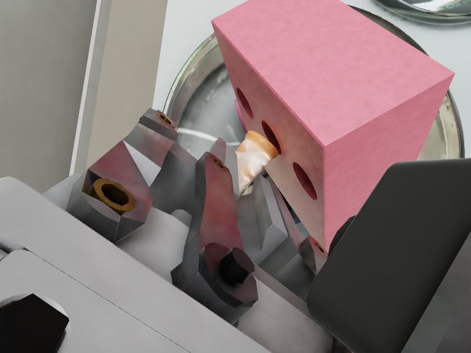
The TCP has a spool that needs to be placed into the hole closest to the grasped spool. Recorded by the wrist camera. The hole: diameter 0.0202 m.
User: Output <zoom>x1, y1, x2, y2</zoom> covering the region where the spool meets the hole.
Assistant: <zoom>220, 100, 320, 200</zoom>
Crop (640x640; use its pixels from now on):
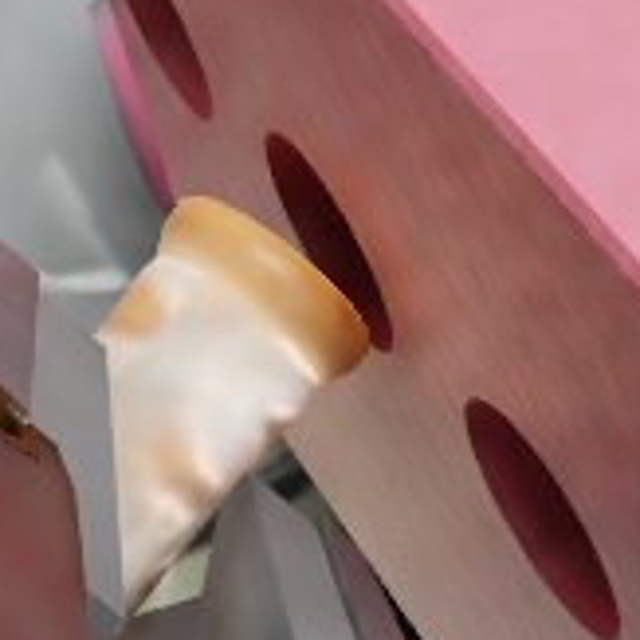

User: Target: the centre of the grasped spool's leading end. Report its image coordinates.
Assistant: (279, 271)

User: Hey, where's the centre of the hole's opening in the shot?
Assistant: (327, 243)

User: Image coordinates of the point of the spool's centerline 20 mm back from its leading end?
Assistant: (123, 461)

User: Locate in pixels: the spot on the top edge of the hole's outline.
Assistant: (267, 133)

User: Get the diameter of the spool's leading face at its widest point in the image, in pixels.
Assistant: 240 px

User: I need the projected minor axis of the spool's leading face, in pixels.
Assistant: 54 px

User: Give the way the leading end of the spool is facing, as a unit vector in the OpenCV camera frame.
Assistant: [0.63, -0.77, 0.08]

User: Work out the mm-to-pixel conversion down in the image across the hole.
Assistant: 12.3

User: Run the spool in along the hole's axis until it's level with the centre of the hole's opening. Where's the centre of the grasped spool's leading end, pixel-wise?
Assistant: (327, 244)

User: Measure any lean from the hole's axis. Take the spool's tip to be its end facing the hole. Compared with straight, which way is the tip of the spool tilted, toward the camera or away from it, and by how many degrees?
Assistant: Away from the camera, 4°

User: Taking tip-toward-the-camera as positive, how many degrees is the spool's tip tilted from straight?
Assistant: -4 degrees

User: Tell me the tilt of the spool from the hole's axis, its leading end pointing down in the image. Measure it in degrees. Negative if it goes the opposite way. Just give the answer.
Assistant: -21

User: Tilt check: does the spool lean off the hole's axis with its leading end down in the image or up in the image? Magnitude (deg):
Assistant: Up, 21°
